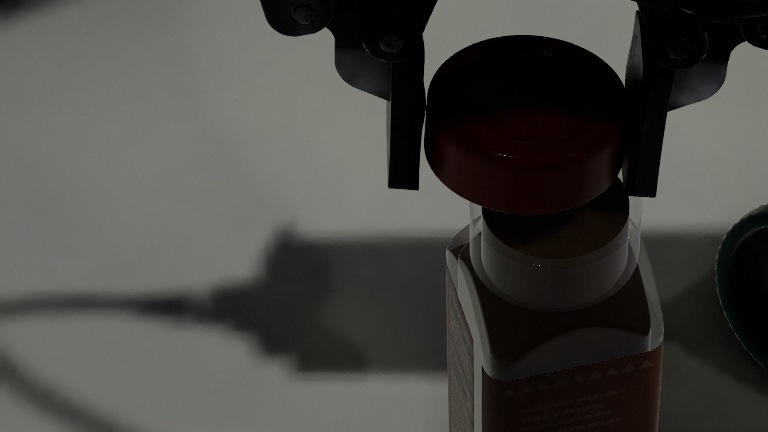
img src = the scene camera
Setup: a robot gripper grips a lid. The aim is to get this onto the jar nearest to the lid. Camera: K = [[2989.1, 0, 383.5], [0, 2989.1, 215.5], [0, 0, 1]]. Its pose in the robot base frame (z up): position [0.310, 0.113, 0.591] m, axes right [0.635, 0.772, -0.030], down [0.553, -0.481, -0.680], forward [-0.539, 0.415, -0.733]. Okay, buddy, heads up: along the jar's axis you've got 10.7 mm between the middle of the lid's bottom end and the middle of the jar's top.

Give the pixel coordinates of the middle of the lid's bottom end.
[524, 147]

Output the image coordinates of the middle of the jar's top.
[555, 203]

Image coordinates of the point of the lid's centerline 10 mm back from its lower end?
[527, 113]

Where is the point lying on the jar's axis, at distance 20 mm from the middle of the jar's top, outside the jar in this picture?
[556, 140]

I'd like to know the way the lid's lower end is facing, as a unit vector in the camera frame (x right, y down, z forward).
[-0.03, 0.73, 0.68]

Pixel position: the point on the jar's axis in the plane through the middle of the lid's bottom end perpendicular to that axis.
[556, 170]

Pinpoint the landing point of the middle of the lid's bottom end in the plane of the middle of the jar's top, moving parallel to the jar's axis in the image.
[524, 180]

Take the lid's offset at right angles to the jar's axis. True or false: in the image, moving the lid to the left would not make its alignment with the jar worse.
False

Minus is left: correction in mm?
7.1 mm

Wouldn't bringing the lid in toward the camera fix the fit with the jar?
Yes

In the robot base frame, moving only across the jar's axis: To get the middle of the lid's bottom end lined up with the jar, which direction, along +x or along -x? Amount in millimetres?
9.9 mm +x

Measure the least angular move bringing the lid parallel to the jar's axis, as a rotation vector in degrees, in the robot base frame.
[5, 1, 0]

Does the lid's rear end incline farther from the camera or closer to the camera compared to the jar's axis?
Farther

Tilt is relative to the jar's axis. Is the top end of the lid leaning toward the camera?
No

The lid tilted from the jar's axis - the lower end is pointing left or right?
Left

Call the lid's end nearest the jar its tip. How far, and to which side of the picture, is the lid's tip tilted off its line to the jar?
3.1° to the left

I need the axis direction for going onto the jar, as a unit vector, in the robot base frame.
[0.00, 0.00, -1.00]

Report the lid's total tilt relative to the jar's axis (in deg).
5.2
